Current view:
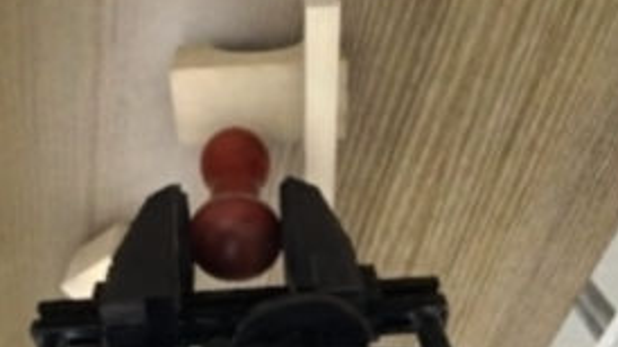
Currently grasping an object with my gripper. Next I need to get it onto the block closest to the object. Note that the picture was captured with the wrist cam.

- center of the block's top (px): [237, 106]
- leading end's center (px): [235, 153]
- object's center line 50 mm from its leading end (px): [235, 243]
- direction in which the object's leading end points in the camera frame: [0.01, -0.56, 0.83]
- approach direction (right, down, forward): [0.02, -0.50, 0.87]
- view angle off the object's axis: 30.8 deg
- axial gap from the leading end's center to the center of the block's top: 4.6 mm
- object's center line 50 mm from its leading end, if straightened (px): [231, 233]
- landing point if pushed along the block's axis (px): [235, 148]

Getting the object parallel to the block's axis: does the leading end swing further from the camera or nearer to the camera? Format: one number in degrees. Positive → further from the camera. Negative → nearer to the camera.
4.0

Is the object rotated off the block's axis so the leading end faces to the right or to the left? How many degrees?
left, 1.3 deg

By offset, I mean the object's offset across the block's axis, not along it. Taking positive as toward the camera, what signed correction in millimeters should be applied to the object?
+16.0 mm

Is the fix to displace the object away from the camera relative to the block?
No
